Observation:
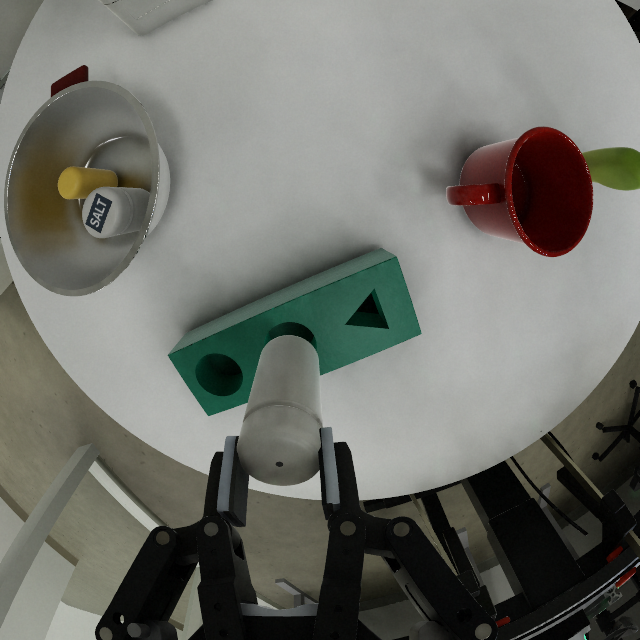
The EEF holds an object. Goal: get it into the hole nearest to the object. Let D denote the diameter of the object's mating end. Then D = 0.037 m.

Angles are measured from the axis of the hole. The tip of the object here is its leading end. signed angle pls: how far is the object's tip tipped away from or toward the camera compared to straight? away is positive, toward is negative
-2°

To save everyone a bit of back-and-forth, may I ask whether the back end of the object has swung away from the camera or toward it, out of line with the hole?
Away

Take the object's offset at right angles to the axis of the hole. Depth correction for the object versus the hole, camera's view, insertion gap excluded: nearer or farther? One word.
farther

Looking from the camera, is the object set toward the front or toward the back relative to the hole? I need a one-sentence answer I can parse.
It is set toward the front.

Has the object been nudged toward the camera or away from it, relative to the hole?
Toward it
